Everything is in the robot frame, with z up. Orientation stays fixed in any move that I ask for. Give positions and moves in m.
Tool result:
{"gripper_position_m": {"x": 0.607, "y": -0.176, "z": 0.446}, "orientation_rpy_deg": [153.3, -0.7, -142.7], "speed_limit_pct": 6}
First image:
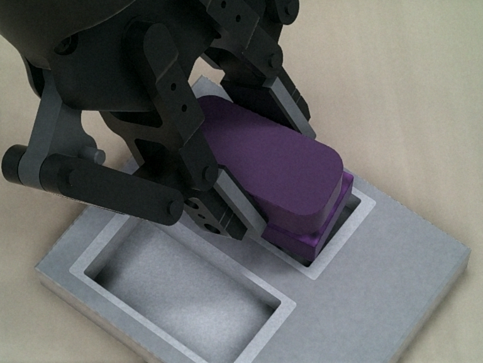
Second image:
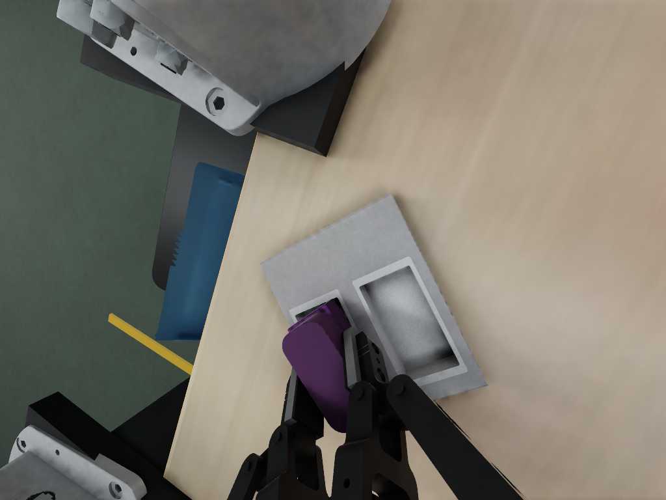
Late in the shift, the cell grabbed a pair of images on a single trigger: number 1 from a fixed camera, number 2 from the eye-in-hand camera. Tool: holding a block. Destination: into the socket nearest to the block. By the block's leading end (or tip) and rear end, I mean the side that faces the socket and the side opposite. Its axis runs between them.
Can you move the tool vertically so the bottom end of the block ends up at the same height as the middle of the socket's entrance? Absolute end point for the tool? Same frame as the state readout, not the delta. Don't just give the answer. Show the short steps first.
Now at {"x": 0.607, "y": -0.176, "z": 0.446}
Move by {"x": 0.000, "y": 0.000, "z": -0.003}
x: 0.607 + 0.000 = 0.607
y: -0.176 + 0.000 = -0.176
z: 0.446 - 0.003 = 0.443
Answer: {"x": 0.607, "y": -0.176, "z": 0.443}
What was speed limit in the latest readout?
6%
